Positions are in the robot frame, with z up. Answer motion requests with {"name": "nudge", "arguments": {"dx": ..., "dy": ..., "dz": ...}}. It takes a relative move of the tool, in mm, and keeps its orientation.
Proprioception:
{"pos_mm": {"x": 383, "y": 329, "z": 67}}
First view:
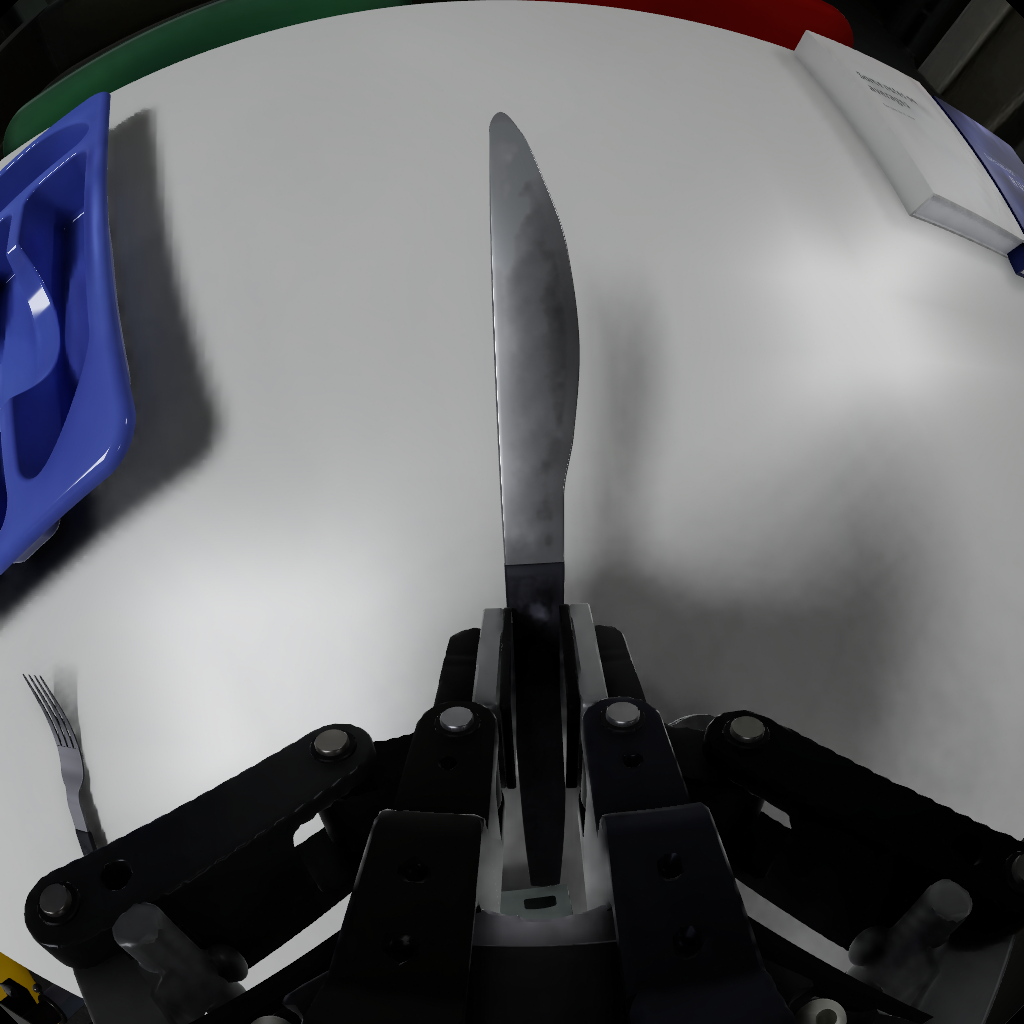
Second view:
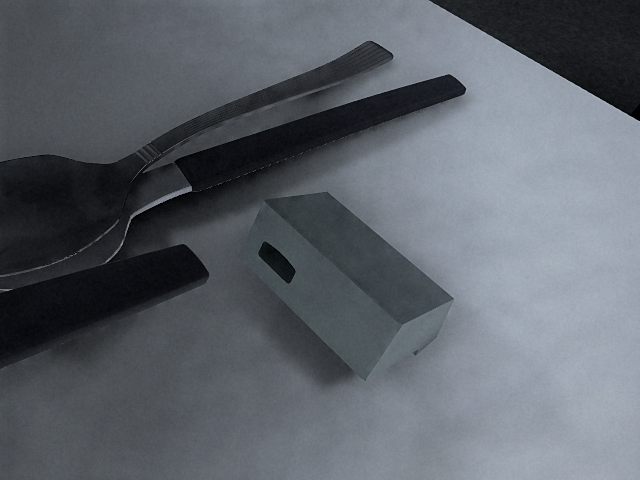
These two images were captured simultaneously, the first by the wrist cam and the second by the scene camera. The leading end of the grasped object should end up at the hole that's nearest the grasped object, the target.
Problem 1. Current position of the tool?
{"x": 383, "y": 329, "z": 67}

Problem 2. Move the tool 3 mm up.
{"name": "nudge", "arguments": {"dx": 0, "dy": 0, "dz": 3}}
